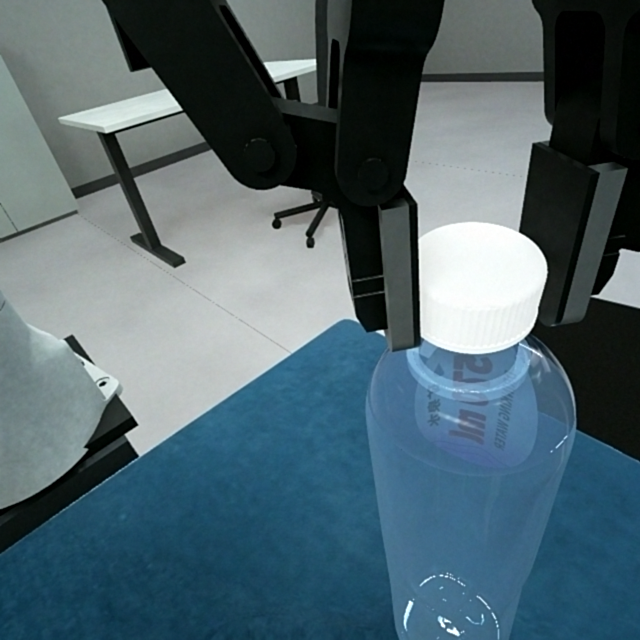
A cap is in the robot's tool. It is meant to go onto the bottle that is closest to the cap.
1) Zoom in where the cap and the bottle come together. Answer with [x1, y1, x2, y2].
[390, 210, 630, 450]
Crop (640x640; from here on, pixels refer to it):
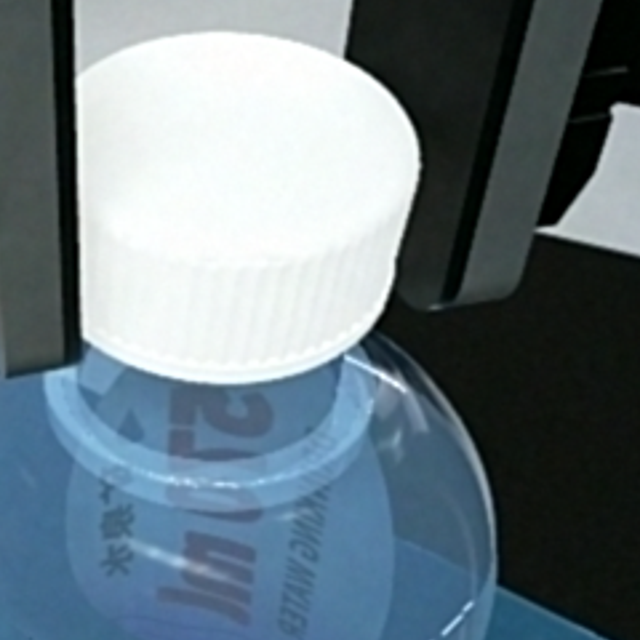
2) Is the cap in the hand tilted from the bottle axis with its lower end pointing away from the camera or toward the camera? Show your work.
If it were straight, the cap would be seen about 54° from end-on
It's seen about 45° from end-on
Its upper end leans 54 - 45 = 9° toward the camera, so its lower end points away from the camera
=> away
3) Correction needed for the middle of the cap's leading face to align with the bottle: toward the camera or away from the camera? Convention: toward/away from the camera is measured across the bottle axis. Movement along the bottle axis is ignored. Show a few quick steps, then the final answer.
Lower end at (205, 253), bottle at (202, 367)
Gap along the axis ≈ 12.8 mm
Pushed straight on, it lands at (198, 354)
Its miss has a component of 13.0 px away from the camera
Scale that way ≈ 6.49 px/mm
Offset = 13.0 / 6.49 = 2.0 mm
=> toward
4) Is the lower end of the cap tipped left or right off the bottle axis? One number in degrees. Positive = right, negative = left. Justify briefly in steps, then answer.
Lower end at (205, 253)
10 mm back along its center line: (217, 173)
If it were straight, that would be at (211, 163)
The difference has a component of 6.0 px right
At about 11.83 px/mm, that's 6.0 / 11.83 = 0.5 mm
Its upper end leans asin(0.5 / 10) = 3° that way, so its lower end points left
=> -3
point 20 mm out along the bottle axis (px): (214, 201)
